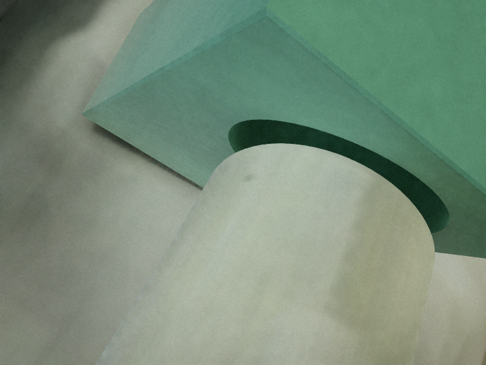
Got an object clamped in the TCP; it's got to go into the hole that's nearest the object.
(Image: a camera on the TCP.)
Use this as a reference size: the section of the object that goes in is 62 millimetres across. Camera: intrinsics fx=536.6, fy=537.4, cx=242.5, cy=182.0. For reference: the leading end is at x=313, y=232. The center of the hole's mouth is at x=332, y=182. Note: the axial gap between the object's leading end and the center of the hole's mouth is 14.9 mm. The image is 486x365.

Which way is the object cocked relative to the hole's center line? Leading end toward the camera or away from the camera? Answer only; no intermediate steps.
away

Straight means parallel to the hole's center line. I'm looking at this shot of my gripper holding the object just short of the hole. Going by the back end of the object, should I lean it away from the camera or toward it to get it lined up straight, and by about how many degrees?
Away from the camera, 24°

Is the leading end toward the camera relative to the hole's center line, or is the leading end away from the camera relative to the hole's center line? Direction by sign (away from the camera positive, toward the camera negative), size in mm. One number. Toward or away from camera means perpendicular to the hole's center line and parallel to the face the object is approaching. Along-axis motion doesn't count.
0.0
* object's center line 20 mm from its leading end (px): x=288, y=293
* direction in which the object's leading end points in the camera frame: [0.39, -0.68, 0.62]
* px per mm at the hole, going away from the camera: 1.1
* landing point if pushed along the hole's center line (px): x=334, y=183
